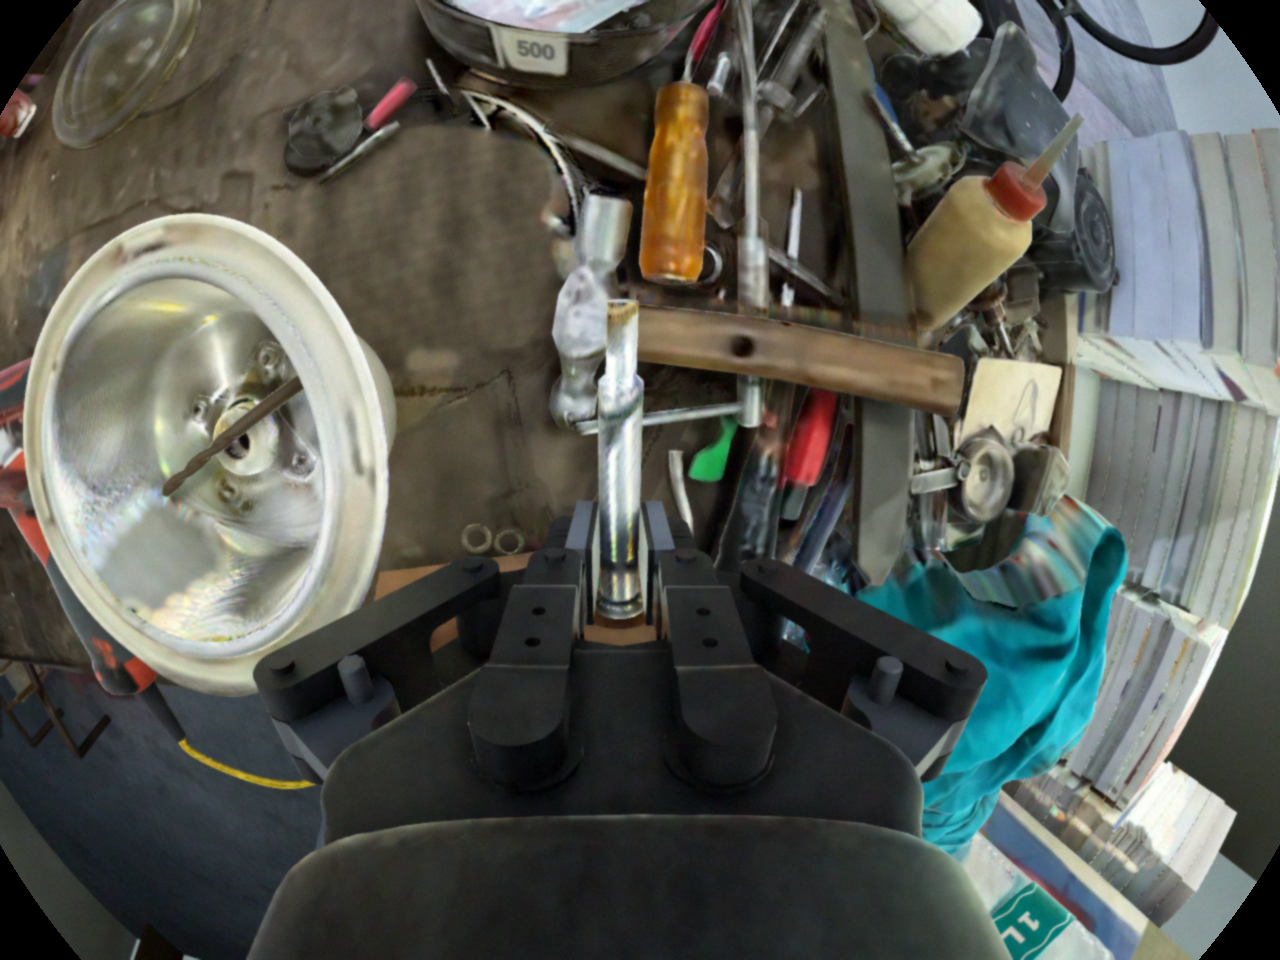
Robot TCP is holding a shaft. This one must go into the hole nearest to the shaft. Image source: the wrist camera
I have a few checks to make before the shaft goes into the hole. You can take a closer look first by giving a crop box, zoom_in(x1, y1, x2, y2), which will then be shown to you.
zoom_in(490, 380, 790, 680)
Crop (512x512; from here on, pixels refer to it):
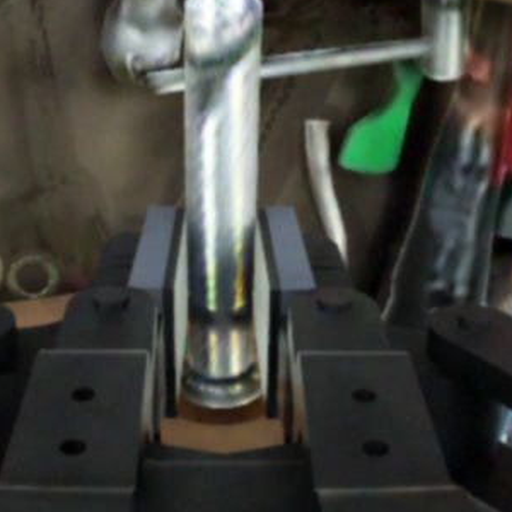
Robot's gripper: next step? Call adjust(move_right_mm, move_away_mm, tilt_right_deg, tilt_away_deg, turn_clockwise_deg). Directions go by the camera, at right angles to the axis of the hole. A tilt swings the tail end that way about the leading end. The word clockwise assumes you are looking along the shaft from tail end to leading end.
adjust(0.1, -0.3, -1, 13, 0)
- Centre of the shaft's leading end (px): [220, 377]
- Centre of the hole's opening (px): [221, 394]
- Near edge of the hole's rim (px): [222, 425]
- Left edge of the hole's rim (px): [160, 395]
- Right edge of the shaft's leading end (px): [270, 376]
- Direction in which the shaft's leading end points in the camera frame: [-0.03, 0.89, 0.46]
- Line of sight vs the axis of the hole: 61 deg
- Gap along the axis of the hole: 4 mm
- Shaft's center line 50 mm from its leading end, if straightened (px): [215, 126]
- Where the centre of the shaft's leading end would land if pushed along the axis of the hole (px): [220, 393]
